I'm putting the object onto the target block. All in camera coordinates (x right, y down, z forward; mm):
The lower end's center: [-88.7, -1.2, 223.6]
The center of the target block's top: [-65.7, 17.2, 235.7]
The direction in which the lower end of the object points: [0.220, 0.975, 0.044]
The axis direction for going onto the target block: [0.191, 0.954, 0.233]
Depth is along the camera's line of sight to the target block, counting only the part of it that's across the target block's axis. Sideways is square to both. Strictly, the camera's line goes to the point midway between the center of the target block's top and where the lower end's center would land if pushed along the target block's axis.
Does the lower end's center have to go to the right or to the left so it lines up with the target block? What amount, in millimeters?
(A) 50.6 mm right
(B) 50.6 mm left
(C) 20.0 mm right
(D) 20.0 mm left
C
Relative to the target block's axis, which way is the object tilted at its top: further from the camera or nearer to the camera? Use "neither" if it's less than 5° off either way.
Further
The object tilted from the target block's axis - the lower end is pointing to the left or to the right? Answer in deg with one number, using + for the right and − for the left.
-2
